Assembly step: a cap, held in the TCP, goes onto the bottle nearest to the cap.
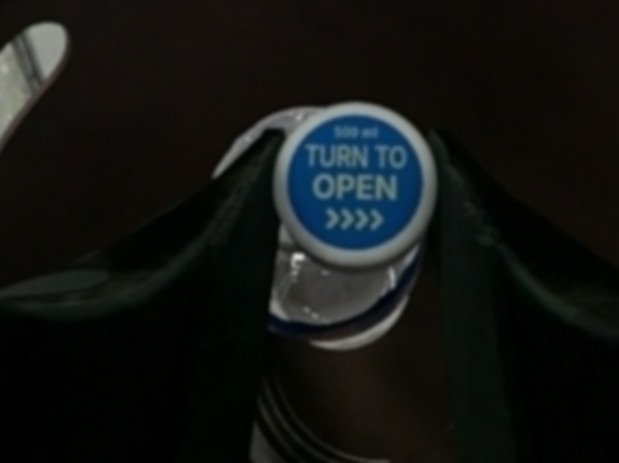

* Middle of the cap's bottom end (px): (356, 194)
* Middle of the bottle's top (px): (294, 167)
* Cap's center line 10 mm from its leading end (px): (355, 185)
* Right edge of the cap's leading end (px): (434, 193)
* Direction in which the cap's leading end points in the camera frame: [0.03, 0.36, 0.93]
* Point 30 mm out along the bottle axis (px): (274, 120)
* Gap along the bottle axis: 4.6 mm
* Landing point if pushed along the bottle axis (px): (357, 199)
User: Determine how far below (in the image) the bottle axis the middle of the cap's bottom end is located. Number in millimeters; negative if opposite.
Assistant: 7.0
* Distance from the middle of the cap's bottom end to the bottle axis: 15.0 mm
